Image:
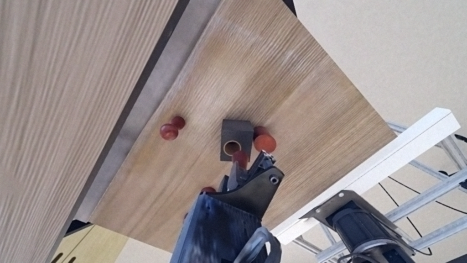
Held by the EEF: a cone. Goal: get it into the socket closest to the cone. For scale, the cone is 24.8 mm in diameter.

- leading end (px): (240, 158)
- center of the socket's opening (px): (232, 148)
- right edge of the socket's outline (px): (240, 147)
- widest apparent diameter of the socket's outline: 16 px
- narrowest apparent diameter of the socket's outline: 13 px
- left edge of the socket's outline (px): (224, 149)
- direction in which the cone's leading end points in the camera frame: [0.04, -0.23, 0.97]
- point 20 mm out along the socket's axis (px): (232, 155)
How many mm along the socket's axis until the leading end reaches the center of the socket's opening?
Unclear at this size: roughly 18 to 42 mm. A closer look would help.
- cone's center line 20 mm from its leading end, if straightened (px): (241, 167)
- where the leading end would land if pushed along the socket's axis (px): (239, 148)
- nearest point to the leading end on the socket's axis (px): (232, 158)
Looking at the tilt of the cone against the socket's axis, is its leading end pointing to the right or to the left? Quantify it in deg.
right, 3°
